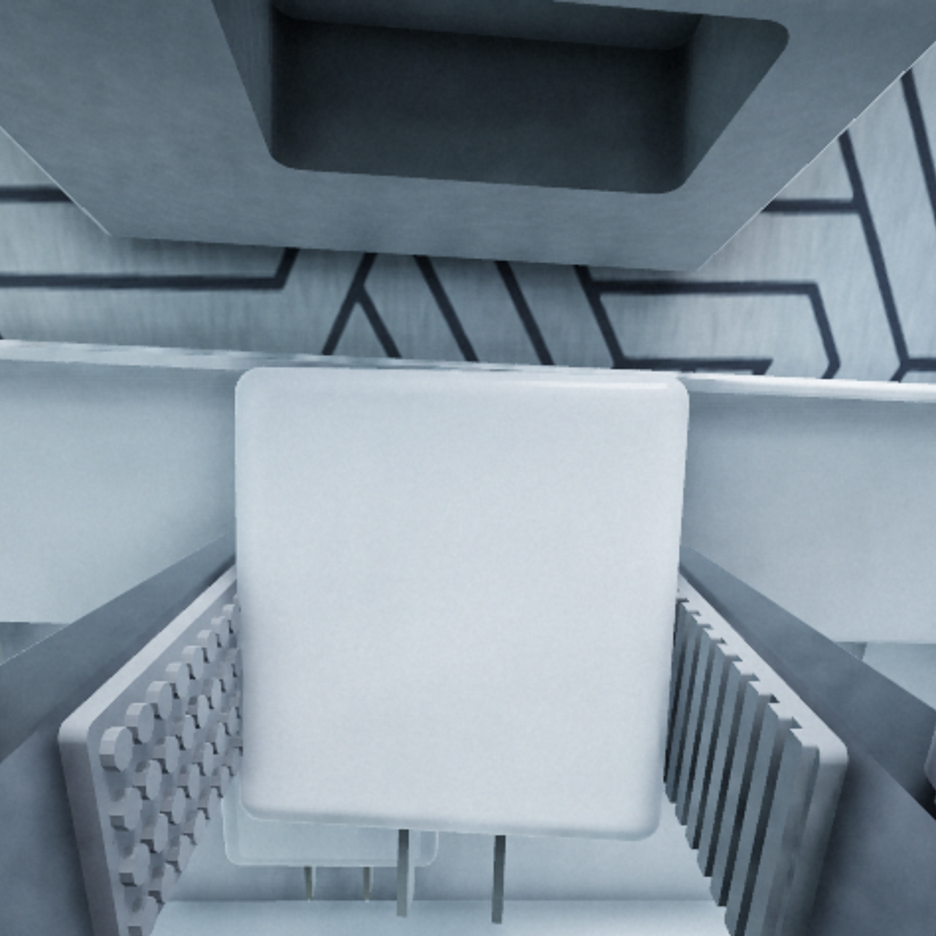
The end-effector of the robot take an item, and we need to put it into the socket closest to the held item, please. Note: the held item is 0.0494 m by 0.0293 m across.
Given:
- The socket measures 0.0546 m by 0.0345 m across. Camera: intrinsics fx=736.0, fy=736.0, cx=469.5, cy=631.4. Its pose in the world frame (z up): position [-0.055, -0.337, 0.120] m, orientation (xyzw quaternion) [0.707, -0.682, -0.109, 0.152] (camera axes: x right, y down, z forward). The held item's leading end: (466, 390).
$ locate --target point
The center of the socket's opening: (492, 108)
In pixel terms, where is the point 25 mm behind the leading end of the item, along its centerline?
(460, 592)
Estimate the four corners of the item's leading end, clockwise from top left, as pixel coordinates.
(232, 360), (690, 368), (645, 413), (308, 406)
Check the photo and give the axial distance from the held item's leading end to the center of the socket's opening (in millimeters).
30
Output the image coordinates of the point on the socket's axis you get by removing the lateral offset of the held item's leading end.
(482, 383)
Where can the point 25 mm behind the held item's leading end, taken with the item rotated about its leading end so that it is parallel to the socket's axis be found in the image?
(460, 592)
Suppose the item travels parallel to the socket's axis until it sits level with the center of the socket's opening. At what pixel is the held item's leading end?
(474, 130)
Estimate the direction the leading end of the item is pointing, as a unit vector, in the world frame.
[0.97, 0.00, -0.24]
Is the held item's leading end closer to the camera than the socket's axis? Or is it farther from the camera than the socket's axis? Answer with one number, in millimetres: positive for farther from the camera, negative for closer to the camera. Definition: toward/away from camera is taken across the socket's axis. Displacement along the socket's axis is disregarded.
4
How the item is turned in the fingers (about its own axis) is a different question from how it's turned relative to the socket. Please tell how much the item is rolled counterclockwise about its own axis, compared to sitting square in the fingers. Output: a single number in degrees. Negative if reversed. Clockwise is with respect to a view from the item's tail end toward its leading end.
5
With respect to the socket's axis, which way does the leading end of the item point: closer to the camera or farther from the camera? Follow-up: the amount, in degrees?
1° closer
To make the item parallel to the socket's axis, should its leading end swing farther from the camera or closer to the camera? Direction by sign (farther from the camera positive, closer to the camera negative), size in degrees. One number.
1
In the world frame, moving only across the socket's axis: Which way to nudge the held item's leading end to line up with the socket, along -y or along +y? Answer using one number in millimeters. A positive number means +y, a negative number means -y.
-2
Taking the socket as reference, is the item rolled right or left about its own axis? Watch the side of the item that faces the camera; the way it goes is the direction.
Left
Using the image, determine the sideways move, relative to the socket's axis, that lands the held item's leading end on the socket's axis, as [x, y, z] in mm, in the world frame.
[1.1, -1.6, 4.4]
